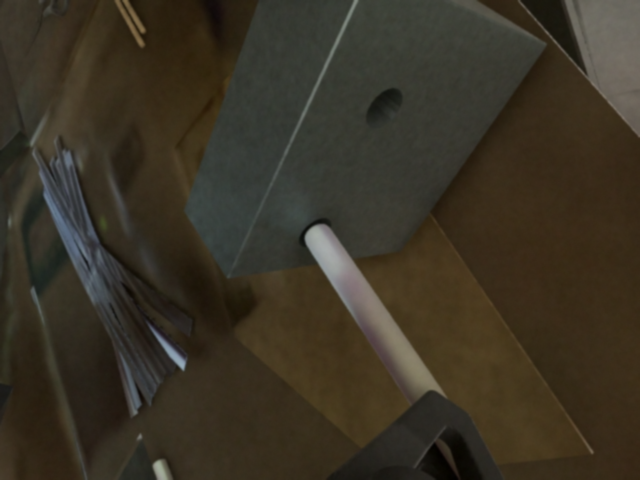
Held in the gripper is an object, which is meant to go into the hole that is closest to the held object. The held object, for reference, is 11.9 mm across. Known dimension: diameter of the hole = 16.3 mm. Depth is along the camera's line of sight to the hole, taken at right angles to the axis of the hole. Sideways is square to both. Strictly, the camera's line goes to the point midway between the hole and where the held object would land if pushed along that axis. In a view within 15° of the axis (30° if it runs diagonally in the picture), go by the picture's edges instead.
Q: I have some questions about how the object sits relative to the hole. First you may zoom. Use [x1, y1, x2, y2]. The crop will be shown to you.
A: [260, 180, 380, 300]
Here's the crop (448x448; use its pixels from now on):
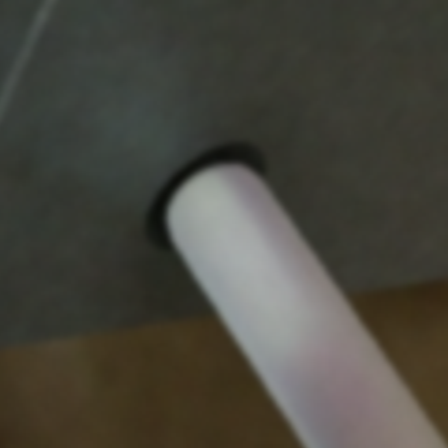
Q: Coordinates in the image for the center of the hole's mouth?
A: [206, 197]
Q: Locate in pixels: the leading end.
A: [208, 197]
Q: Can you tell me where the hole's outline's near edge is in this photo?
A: [181, 167]
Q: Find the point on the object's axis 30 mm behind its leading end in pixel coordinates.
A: [336, 387]
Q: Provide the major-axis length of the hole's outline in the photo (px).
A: 144 px
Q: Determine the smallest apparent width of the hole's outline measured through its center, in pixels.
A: 74 px
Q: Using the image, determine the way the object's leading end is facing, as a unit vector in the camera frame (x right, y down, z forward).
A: [-0.44, -0.65, 0.62]
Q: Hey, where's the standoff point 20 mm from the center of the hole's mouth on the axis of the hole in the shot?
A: [306, 321]
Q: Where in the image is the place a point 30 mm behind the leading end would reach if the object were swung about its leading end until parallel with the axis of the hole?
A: [365, 390]
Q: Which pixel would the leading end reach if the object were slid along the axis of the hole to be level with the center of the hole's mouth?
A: [202, 189]
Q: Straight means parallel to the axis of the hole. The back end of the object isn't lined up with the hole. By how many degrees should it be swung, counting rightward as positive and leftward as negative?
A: +4.1°
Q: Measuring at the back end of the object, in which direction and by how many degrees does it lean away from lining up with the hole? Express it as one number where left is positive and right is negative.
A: +4.1°
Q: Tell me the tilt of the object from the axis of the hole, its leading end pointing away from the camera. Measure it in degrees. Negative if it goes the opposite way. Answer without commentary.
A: +8.4
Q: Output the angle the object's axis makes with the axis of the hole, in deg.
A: 9.3 deg
